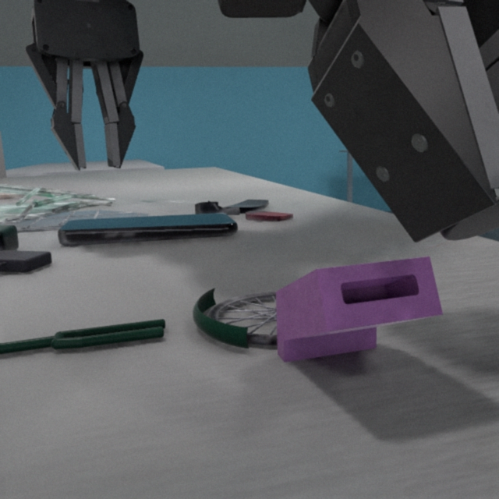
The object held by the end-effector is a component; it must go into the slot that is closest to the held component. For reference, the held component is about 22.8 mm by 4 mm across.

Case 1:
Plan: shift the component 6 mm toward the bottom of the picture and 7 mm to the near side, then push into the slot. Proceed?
Not yet. Tilt the component's back end 12° toward the bottom of the picture, pivoting on its leading end. Roll it 6° clockwise, as seen from its back end. Then make that move, and push it straight in.

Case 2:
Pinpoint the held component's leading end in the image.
(461, 233)

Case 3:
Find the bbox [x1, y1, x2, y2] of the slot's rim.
[339, 274, 420, 304]

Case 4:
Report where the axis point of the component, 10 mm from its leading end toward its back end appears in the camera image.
(486, 212)

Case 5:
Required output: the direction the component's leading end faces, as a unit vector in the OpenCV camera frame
[-0.18, 0.43, 0.88]

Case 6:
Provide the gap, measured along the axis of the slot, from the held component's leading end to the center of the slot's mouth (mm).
34 mm

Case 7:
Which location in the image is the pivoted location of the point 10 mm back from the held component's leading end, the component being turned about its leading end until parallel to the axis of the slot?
(489, 221)

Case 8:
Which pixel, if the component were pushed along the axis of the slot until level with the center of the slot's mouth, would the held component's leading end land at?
(391, 262)
